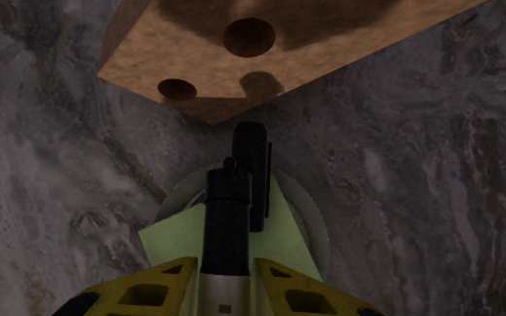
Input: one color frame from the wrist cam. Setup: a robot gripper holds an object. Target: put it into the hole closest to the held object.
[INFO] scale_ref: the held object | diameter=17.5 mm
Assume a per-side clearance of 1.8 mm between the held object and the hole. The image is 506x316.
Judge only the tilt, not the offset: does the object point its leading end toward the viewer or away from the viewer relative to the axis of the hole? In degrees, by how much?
1° away
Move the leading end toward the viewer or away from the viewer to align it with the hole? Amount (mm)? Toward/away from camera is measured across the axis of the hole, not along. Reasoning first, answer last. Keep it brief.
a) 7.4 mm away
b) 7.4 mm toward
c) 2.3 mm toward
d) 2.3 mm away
Leading end at (229, 156), hole at (248, 39)
Gap along the axis ≈ 47.0 mm
Pushed straight in, it lands at (233, 52)
Its miss has a component of 13.0 px away from the viewer
Scale that way ≈ 1.75 px/mm
Offset = 13.0 / 1.75 = 7.4 mm
=> b
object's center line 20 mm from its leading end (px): (227, 210)
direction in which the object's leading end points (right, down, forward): [0.05, -0.95, 0.31]
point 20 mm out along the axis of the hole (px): (247, 82)
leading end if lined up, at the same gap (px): (246, 150)
